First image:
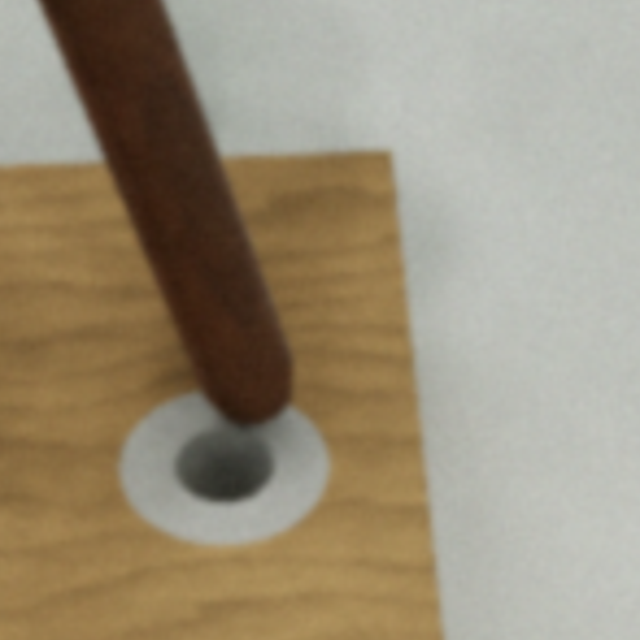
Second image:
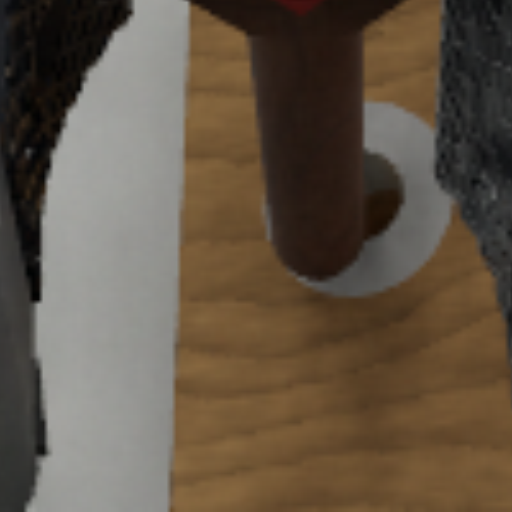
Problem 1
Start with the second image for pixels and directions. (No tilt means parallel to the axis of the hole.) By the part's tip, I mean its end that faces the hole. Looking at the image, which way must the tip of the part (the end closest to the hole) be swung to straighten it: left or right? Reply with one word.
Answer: right

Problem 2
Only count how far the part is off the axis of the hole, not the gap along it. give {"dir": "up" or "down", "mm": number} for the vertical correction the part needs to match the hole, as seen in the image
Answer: {"dir": "up", "mm": 6.7}

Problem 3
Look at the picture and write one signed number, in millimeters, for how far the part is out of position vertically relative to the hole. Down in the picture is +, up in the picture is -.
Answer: +6.7 mm

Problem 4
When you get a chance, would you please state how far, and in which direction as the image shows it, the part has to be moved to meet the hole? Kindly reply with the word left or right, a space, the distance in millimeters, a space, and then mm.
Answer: right 4.0 mm

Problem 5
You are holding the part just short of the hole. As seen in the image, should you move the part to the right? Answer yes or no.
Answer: Yes

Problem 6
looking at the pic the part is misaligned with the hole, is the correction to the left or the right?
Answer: to the right
